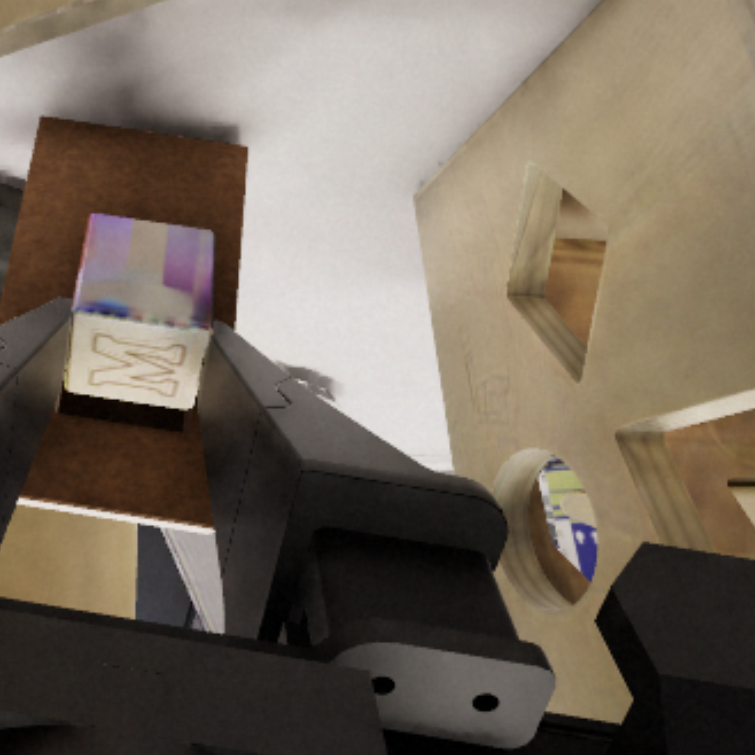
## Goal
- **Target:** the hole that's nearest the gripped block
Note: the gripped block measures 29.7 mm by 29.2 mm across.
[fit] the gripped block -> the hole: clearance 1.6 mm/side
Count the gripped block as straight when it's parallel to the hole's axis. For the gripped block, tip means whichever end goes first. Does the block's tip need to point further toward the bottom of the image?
No
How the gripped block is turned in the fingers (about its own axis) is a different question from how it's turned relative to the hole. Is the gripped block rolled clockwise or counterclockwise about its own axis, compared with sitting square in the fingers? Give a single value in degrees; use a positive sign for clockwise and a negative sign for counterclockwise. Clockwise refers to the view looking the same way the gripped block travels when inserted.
-1
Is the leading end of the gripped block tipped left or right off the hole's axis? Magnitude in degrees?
Left, 3 degrees
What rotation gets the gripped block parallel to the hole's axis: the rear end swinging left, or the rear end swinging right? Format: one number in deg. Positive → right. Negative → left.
-3
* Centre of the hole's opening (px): (130, 355)
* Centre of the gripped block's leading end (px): (133, 349)
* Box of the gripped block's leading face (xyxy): [63, 292, 195, 412]
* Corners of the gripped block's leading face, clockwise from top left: (81, 292), (195, 309), (191, 412), (63, 393)
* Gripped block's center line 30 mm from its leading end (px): (148, 267)
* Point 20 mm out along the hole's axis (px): (136, 335)
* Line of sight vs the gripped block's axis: 36 degrees
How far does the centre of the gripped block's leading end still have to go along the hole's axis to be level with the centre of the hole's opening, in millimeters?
Can't tell exactly when looking along the axis: about 2 to 24 mm. A look from the side would help.
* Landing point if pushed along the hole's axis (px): (131, 355)
